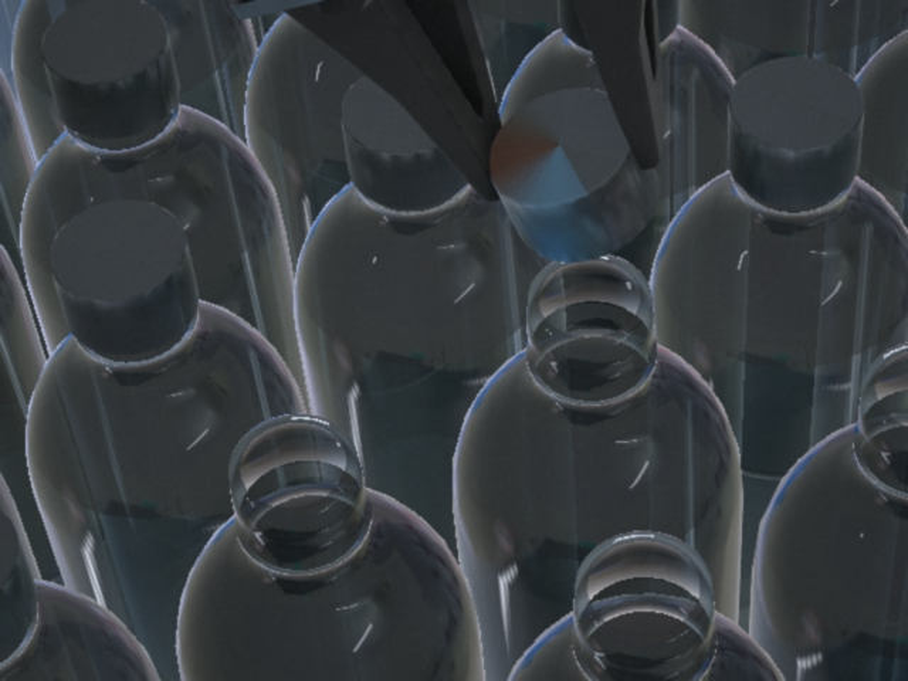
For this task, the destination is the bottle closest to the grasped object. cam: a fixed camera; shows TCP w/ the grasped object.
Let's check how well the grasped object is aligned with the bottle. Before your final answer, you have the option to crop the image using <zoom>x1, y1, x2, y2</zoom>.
<zoom>450, 70, 770, 390</zoom>
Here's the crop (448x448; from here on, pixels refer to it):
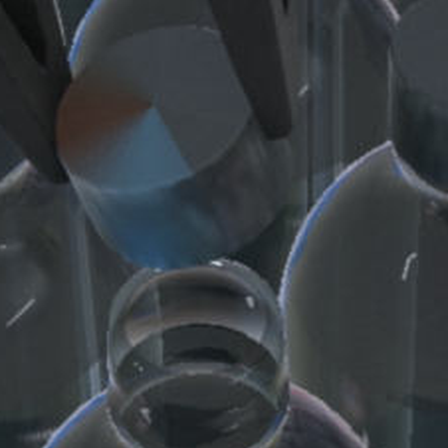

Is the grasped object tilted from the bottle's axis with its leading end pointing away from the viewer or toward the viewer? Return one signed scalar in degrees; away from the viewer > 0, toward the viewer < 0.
3

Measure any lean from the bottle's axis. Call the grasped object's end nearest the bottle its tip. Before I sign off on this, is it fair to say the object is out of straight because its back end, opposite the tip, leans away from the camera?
No

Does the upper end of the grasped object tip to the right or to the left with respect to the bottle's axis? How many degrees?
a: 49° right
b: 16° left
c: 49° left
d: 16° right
b

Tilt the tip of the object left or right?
Left

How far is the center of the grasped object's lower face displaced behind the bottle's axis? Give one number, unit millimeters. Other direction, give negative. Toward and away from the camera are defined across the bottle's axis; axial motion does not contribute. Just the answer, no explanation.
-2.4

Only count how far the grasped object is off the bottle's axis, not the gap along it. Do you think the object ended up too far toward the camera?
Yes
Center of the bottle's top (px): x=195, y=319
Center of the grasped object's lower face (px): x=192, y=185
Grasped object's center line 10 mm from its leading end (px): x=170, y=138
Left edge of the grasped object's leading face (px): x=92, y=208
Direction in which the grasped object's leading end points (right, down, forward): [0.33, 0.57, 0.75]
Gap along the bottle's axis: 29.9 mm
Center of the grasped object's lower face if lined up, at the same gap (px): x=189, y=172
